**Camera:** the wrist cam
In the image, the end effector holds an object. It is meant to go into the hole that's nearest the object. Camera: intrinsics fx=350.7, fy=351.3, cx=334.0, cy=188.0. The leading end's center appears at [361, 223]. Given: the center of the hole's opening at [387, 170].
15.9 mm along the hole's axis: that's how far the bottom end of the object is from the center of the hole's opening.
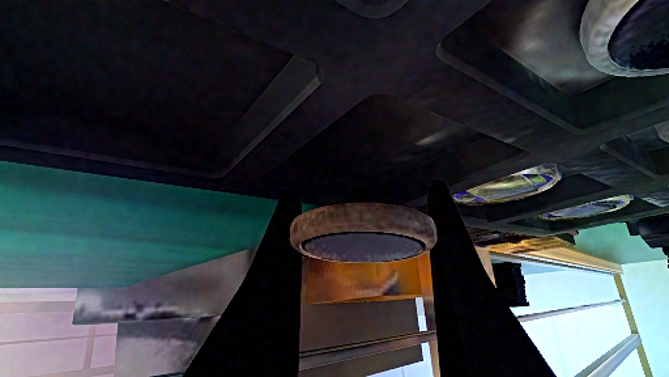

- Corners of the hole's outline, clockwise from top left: [253, 184], [376, 90], [533, 154], [392, 207]
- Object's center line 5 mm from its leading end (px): [362, 239]
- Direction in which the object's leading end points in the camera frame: [0.02, -0.92, 0.40]
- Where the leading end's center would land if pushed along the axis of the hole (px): [357, 177]

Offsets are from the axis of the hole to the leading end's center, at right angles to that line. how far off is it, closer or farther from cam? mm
farther, 4 mm

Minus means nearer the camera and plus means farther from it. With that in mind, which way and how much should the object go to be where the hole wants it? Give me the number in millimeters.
-4 mm

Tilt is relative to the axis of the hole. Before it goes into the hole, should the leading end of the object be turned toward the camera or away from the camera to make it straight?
toward

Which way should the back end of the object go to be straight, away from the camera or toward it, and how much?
Away from the camera, 5 degrees.

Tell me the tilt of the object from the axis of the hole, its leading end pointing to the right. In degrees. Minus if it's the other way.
4

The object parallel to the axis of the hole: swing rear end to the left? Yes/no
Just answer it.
No
